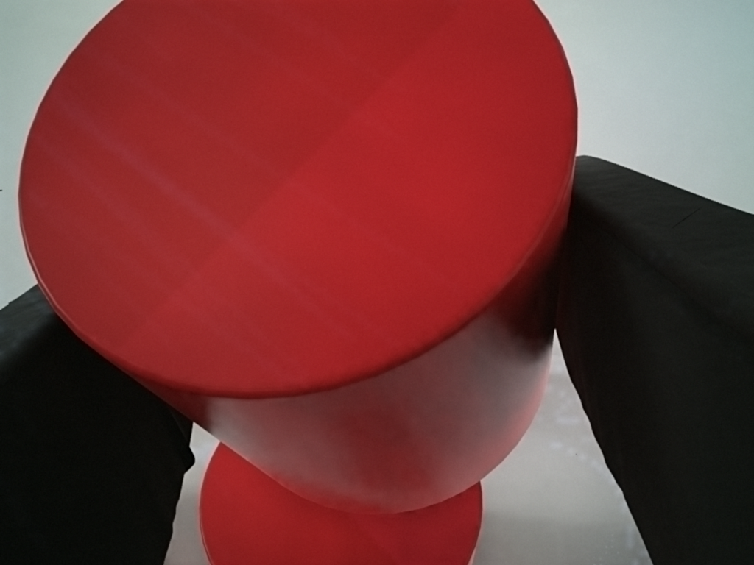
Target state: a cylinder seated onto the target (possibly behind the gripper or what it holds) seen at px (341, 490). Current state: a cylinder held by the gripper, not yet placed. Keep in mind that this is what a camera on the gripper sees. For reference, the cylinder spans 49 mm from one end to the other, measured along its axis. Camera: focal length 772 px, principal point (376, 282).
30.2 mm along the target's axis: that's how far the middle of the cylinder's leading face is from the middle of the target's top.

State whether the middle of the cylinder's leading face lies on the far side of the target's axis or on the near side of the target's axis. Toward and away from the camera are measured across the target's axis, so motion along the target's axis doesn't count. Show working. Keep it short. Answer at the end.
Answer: Lower end at (380, 343), target at (341, 490)
Gap along the axis ≈ 30.2 mm
Pushed straight on, it lands at (379, 453)
Its miss has a component of 35.3 px to the far side
Scale that way ≈ 5.64 px/mm
Offset = 35.3 / 5.64 = 6.3 mm
Answer: far side
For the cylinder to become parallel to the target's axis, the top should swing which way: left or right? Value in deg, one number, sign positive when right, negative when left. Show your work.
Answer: Lower end at (380, 343)
30 mm back along its center line: (334, 236)
If it were straight, that would be at (381, 173)
The difference has a component of 49.9 px left
At about 9.7 px/mm, that's 49.9 / 9.7 = 5.1 mm
Its top leans asin(5.1 / 30) = 10° that way, so its lower end points right
Answer: +10
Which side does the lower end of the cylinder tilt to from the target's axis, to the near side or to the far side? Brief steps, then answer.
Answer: If it were straight, the cylinder would be seen about 37° from end-on
It's seen about 23° from end-on
Its top leans 37 - 23 = 14° to the near side, so its lower end points to the far side
Answer: far side
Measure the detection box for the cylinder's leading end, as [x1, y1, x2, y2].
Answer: [220, 200, 550, 514]
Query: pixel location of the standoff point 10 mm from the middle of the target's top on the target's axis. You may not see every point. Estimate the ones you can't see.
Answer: (338, 459)
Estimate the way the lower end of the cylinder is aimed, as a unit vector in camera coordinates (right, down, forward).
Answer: [0.16, 0.43, 0.89]
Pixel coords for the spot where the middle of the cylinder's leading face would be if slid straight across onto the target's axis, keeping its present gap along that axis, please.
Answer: (333, 383)
